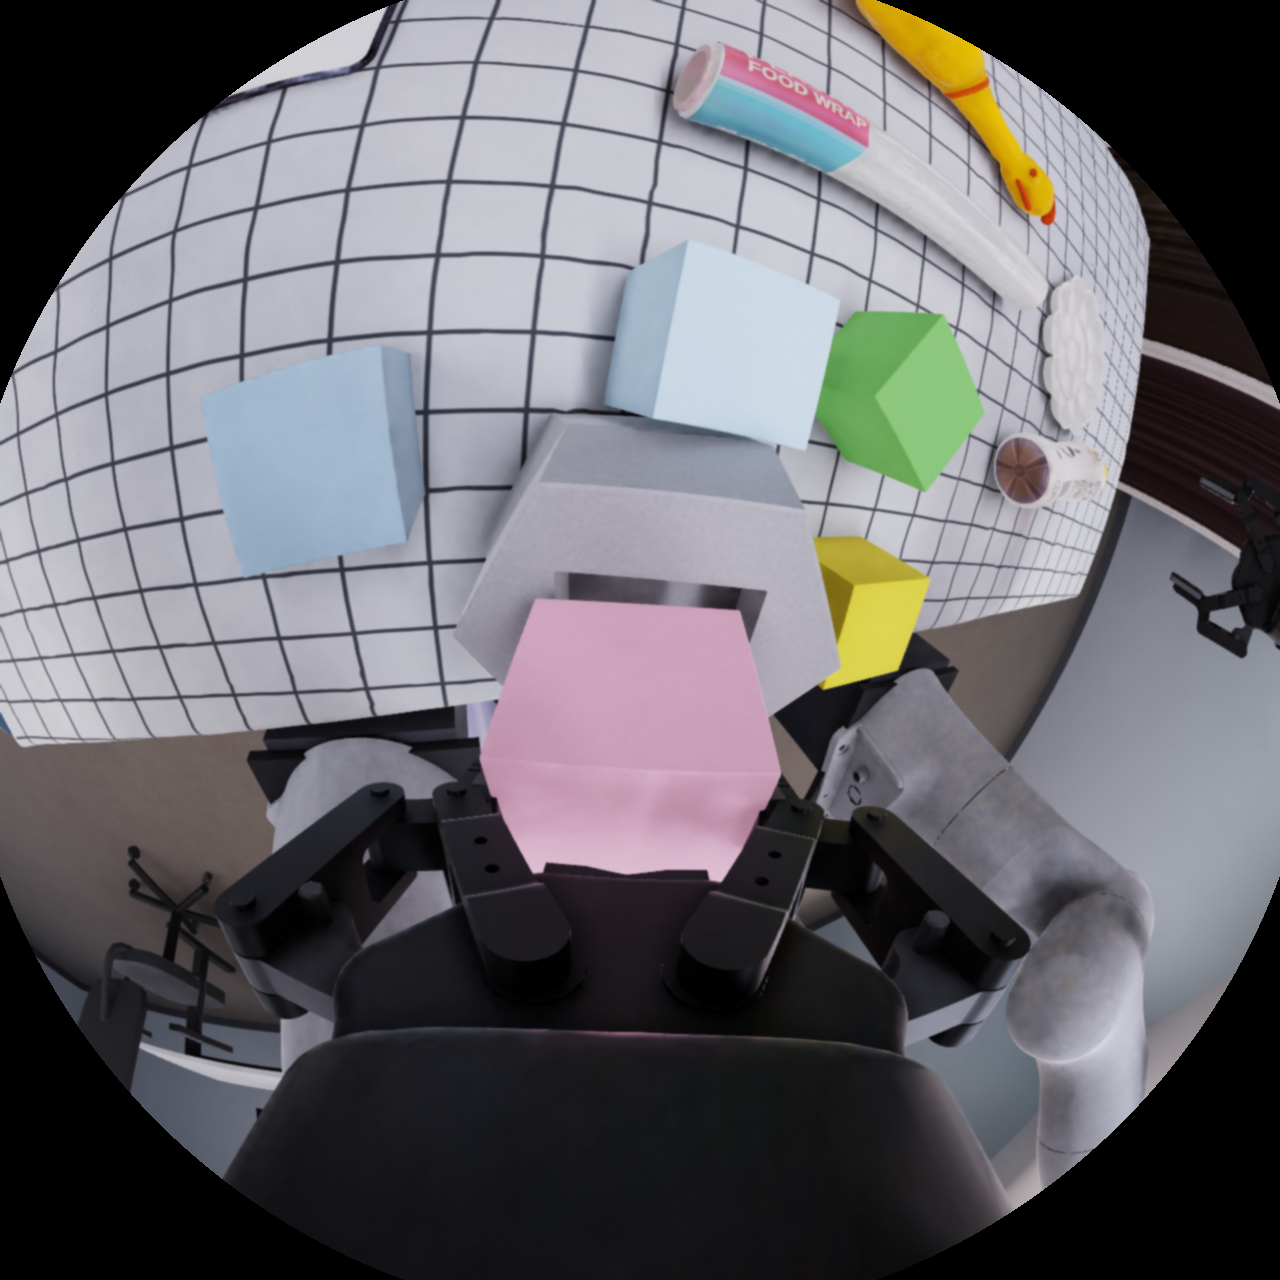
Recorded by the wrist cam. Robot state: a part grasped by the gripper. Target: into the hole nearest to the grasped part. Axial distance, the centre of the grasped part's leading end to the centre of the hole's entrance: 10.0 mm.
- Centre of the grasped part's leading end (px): [632, 681]
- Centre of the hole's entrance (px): [651, 654]
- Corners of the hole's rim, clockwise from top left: [553, 571], [767, 590], [723, 714], [561, 702]
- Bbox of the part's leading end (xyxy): [535, 597, 740, 745]
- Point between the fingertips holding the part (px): [628, 775]
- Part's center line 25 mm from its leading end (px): [630, 730]
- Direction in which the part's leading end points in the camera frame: [0.02, -0.60, 0.80]
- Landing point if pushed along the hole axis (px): [634, 661]
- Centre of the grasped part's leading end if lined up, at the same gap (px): [651, 673]
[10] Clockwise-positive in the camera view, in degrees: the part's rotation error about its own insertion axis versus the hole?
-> -2°
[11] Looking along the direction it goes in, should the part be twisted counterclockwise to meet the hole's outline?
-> No.
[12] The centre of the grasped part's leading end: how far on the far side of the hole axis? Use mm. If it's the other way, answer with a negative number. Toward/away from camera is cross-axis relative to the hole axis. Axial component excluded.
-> 5.0
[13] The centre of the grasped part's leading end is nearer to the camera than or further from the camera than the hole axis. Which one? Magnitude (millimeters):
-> 5.0 mm further
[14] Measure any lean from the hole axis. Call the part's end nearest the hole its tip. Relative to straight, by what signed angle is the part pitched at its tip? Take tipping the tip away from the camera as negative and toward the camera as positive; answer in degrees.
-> -9°
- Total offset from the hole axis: 8.3 mm
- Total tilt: 9°
